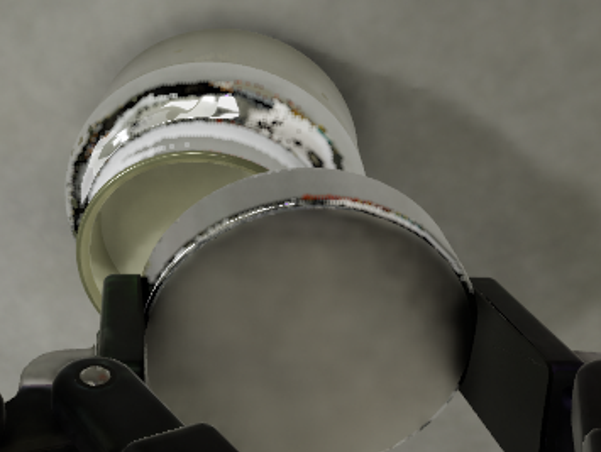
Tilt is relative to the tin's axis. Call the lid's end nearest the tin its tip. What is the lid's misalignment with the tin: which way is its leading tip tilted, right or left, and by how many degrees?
Left, 9 degrees
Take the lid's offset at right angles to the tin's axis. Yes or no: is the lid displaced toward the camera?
Yes
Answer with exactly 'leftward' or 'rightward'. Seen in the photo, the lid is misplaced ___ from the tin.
rightward
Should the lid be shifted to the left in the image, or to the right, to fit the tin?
It should be shifted to the left.
